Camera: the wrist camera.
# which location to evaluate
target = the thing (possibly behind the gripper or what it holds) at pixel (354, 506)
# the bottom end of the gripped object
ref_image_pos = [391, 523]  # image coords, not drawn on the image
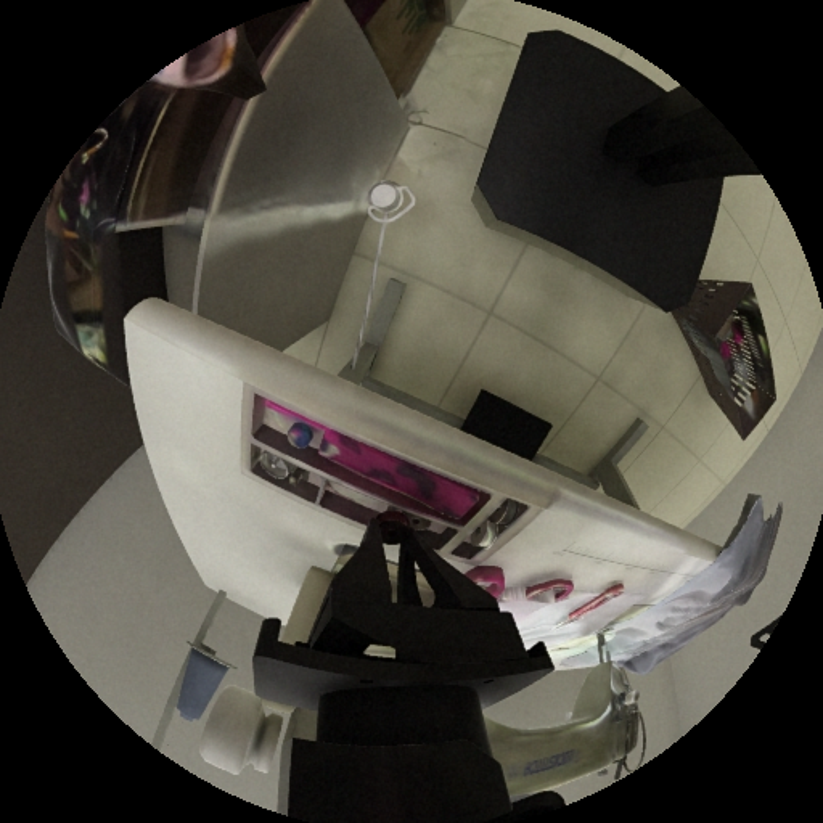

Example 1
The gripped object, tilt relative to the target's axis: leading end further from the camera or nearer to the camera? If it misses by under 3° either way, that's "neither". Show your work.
Leading end at [391, 523]
10 mm back along its center line: [391, 535]
If it were straight, that would be at [388, 536]
The difference has a component of 1.7 px nearer to the camera
At about 0.96 px/mm, that's 1.7 / 0.96 = 1.8 mm
Its rear end leans asin(1.8 / 10) = 10° that way, so its leading end points further from the camera
Answer: Further
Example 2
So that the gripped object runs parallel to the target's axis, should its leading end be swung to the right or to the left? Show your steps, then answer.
Leading end at [391, 523]
10 mm back along its center line: [391, 535]
If it were straight, that would be at [388, 536]
The difference has a component of 2.5 px to the right
At about 1.79 px/mm, that's 2.5 / 1.79 = 1.4 mm
Its rear end leans asin(1.4 / 10) = 8° that way, so its leading end points to the left
Answer: Right
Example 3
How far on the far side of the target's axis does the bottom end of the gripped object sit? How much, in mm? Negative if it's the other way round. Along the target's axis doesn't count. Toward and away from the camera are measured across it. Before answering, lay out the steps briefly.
Leading end at [391, 523], target at [354, 506]
Gap along the axis ≈ 9.7 mm
Pushed straight in, it lands at [394, 510]
Its miss has a component of 8.1 px nearer to the camera
Scale that way ≈ 0.97 px/mm
Offset = 8.1 / 0.97 = 8.4 mm
Answer: -8.4
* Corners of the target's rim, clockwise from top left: [325, 479], [394, 507], [379, 530], [317, 505]
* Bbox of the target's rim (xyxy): [317, 479, 394, 530]
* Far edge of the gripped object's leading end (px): [388, 534]
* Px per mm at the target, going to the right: 1.6
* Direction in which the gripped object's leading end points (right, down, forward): [-0.05, -0.40, 0.92]
